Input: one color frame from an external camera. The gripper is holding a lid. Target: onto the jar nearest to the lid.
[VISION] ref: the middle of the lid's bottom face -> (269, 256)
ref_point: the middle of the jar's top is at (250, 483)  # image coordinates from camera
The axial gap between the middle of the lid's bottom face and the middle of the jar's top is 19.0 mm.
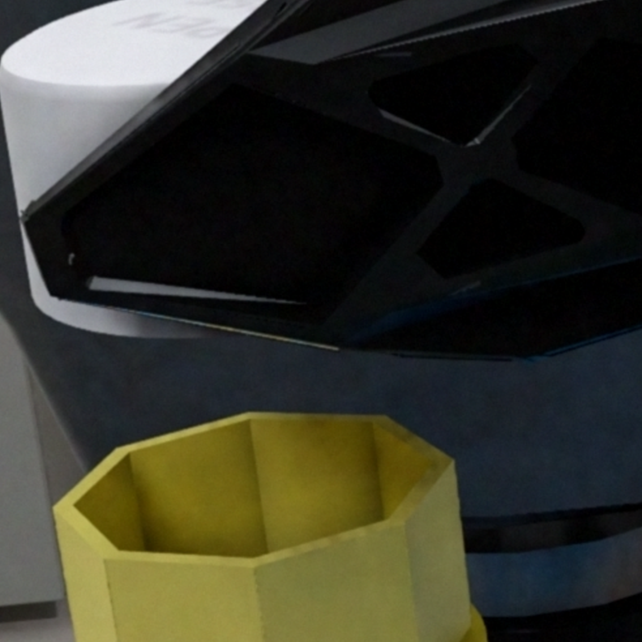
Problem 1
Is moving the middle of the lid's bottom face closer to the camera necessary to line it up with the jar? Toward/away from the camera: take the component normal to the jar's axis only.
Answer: No

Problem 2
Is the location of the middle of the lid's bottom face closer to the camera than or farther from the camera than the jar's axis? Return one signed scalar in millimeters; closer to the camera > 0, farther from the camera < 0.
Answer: 4.4

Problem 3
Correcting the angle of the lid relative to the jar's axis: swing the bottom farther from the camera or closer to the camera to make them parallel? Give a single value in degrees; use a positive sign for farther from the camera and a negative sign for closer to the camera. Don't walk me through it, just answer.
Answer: 0.7

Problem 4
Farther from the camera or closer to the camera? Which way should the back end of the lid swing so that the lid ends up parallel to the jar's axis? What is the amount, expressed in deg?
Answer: Closer, 0.7 degrees

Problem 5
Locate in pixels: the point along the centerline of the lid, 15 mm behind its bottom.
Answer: (243, 52)

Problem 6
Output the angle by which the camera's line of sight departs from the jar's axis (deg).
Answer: 67.6 degrees

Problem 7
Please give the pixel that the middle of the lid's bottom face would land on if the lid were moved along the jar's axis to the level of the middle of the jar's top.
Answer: (301, 499)

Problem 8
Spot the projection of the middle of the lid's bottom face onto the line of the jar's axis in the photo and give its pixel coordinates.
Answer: (218, 246)

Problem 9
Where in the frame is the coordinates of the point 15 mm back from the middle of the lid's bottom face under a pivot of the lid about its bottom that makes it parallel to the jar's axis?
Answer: (243, 52)
